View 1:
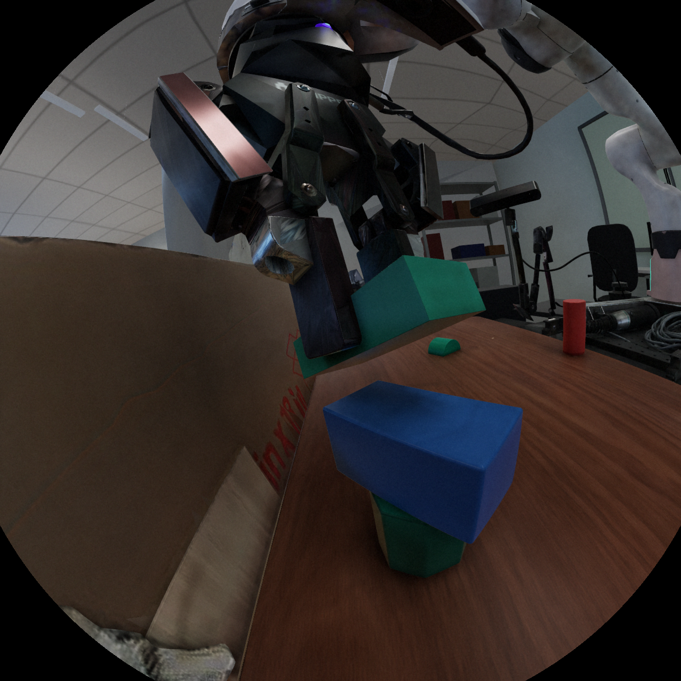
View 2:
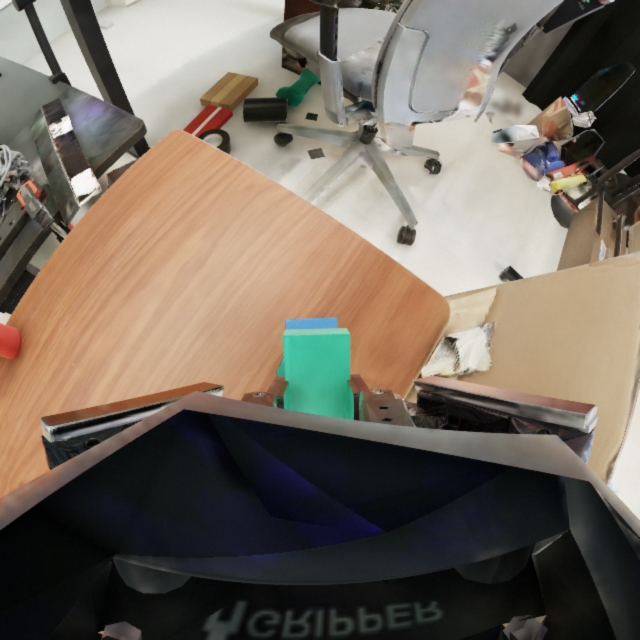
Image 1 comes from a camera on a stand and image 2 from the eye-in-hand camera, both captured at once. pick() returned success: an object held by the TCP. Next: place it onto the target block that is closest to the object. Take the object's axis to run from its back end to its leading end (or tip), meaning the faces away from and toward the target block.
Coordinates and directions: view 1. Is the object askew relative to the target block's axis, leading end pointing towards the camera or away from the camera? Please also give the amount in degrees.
Towards, 19°
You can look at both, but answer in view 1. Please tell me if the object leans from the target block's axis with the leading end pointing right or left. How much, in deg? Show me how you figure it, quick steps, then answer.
Leading end at (382, 350)
10 mm back along its center line: (372, 320)
If it were straight, that would be at (377, 318)
The difference has a component of 6.1 px left
At about 3.24 px/mm, that's 6.1 / 3.24 = 1.9 mm
Its back end leans asin(1.9 / 10) = 11° that way, so its leading end points right
Answer: Right, 11°
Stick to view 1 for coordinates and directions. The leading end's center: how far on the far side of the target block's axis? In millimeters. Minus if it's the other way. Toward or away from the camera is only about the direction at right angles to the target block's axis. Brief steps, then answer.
Leading end at (382, 350), target block at (414, 410)
Gap along the axis ≈ 17.9 mm
Pushed straight on, it lands at (390, 402)
Its miss has a component of 11.0 px away from the camera
Scale that way ≈ 1.45 px/mm
Offset = 11.0 / 1.45 = 7.6 mm
Answer: 7.6
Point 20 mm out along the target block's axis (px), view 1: (408, 346)
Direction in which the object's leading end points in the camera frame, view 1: [0.30, 0.94, -0.16]
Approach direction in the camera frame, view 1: [0.18, 0.96, 0.20]
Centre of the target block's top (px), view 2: (314, 372)
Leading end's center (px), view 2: (317, 391)
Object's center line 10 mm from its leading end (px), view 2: (317, 399)
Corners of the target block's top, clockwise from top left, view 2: (284, 318), (337, 316), (344, 425), (289, 429)
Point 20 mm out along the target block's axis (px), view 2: (318, 368)
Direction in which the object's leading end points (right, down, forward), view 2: [-0.01, -0.14, 0.99]
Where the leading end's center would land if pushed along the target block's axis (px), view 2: (314, 391)
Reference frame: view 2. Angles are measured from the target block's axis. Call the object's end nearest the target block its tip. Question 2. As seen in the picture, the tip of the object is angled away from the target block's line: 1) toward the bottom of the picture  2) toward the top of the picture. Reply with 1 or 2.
2
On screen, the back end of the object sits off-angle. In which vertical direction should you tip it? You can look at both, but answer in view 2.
Up
